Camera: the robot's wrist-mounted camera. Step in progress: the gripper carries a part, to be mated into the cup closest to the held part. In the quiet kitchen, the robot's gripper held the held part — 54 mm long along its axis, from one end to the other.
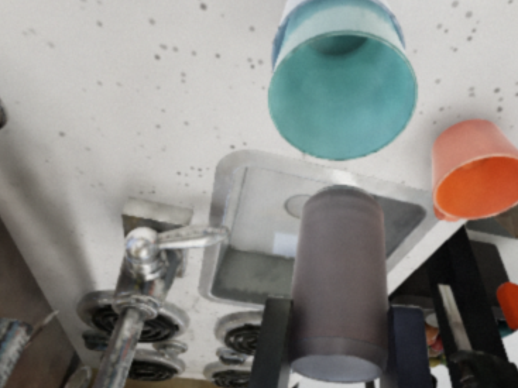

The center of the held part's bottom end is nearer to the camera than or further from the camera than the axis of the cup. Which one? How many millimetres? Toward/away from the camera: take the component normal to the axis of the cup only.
Further, 27.4 mm
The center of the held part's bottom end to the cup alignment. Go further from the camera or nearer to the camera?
Nearer
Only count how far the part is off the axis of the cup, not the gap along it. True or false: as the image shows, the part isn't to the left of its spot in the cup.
False
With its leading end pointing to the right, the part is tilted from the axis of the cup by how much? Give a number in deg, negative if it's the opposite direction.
4
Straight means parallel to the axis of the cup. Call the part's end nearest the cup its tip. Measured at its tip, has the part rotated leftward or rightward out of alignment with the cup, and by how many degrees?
Rightward, 4°
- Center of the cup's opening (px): x=341, y=105
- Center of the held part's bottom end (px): x=342, y=208
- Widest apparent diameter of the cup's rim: 143 px
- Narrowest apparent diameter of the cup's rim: 120 px
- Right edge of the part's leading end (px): x=378, y=208
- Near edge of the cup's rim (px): x=338, y=34
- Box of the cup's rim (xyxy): [271, 35, 414, 157]
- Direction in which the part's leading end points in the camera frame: [0.08, -0.77, 0.63]
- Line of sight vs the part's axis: 50°
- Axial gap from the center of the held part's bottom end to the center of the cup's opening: 20.6 mm
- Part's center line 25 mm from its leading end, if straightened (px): x=344, y=271
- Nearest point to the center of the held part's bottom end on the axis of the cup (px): x=344, y=147
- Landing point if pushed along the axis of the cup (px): x=340, y=166
